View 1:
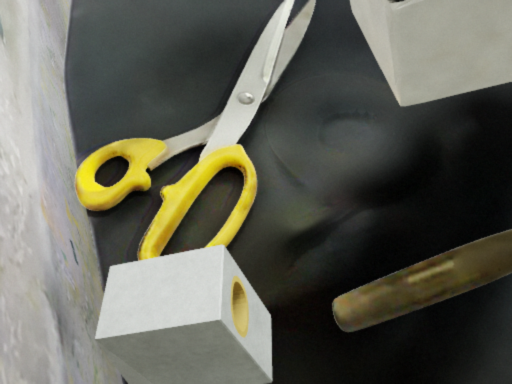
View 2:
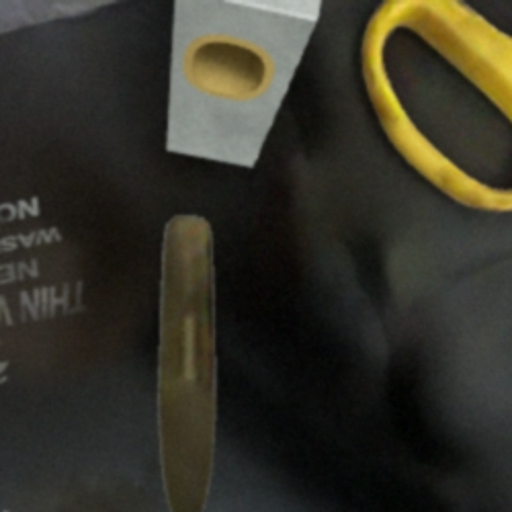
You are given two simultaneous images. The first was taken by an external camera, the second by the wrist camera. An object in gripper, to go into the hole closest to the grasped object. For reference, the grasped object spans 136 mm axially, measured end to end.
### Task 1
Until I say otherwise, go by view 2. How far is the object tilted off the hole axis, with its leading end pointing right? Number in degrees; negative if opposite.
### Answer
-8
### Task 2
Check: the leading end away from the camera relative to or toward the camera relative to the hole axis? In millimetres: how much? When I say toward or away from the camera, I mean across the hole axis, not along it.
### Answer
11.6 mm away
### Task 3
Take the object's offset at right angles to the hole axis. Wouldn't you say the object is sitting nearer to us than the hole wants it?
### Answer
No
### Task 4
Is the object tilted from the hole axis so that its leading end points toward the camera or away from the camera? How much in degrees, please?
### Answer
11° away
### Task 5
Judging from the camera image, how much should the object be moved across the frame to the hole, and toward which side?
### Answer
3.9 mm toward the right
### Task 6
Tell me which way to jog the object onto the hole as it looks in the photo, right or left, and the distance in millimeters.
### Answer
Right, 3.9 millimeters
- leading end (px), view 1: (336, 317)
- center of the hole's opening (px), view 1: (240, 306)
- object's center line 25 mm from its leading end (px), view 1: (406, 290)
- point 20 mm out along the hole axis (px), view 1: (296, 296)
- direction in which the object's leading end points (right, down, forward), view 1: [-0.86, 0.42, 0.29]
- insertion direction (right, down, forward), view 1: [-0.95, 0.21, 0.24]
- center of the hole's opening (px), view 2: (227, 70)
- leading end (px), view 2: (187, 223)
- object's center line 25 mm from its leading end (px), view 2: (187, 316)
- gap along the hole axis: 30.7 mm
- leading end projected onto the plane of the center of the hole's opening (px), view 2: (206, 102)
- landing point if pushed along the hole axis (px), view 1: (251, 330)
